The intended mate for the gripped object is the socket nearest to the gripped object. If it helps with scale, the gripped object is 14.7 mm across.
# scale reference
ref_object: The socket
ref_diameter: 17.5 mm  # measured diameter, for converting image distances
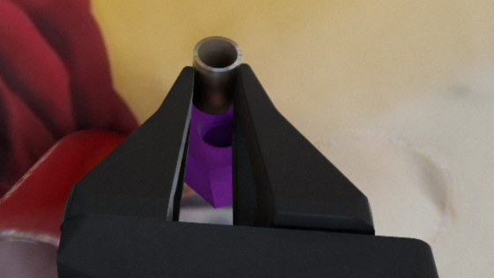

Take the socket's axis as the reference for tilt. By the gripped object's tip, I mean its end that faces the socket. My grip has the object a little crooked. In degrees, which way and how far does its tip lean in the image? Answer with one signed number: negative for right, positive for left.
8.7°
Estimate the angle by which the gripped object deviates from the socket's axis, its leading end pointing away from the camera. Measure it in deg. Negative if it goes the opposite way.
-0.4
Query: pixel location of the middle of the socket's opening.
(223, 126)
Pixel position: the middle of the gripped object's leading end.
(213, 96)
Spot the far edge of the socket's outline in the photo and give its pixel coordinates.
(220, 106)
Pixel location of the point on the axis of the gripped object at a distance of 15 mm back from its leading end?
(216, 64)
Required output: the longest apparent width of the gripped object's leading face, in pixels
46 px
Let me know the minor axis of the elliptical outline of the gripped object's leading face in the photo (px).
35 px
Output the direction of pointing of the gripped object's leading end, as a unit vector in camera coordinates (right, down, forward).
[-0.05, 0.64, 0.77]
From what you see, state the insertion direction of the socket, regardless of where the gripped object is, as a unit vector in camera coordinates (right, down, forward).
[0.10, 0.62, 0.78]
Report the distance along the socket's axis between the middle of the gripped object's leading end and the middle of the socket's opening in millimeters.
16.5 mm
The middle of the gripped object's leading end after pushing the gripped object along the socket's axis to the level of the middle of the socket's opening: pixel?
(218, 127)
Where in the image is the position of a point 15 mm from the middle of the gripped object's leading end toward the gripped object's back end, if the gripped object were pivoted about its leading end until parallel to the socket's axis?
(209, 65)
